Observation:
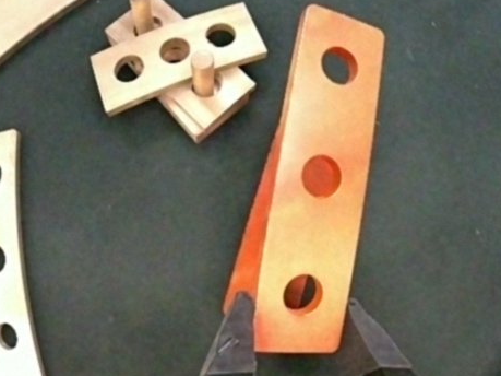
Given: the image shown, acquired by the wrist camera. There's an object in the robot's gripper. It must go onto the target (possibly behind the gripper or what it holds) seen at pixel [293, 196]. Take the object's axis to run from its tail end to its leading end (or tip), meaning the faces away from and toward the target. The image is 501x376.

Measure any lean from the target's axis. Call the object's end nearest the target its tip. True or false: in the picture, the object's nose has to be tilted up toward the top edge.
False
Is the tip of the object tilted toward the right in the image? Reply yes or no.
no
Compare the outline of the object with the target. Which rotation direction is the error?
Counterclockwise
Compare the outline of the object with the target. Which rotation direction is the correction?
Clockwise
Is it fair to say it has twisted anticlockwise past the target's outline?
Yes
